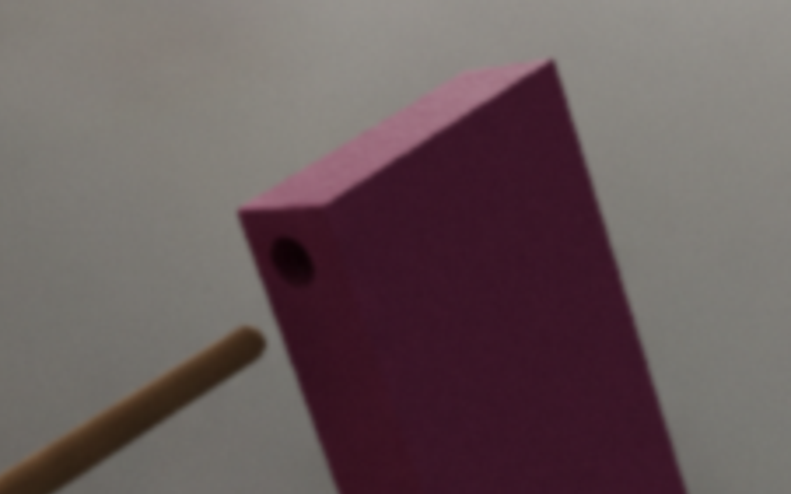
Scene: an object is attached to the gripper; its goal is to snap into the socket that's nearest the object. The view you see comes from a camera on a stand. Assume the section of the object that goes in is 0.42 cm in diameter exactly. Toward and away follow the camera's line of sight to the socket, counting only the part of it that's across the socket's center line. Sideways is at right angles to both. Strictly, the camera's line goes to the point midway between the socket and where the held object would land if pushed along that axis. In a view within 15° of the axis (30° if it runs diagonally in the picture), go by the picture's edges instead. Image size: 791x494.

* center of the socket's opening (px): (292, 262)
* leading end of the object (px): (261, 334)
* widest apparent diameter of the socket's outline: 57 px
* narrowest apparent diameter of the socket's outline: 36 px
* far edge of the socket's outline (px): (277, 272)
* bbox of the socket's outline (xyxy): [270, 236, 314, 288]
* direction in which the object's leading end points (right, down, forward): [0.80, -0.44, 0.41]
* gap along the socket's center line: 6.7 mm
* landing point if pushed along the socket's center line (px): (303, 305)
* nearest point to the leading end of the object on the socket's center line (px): (249, 291)
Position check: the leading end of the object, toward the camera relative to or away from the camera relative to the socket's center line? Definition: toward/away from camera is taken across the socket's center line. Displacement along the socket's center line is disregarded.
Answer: away
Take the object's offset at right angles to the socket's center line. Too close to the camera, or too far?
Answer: Too far.
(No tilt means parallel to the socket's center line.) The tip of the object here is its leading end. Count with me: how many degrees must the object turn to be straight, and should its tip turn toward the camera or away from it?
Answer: 13 degrees, away from the camera.
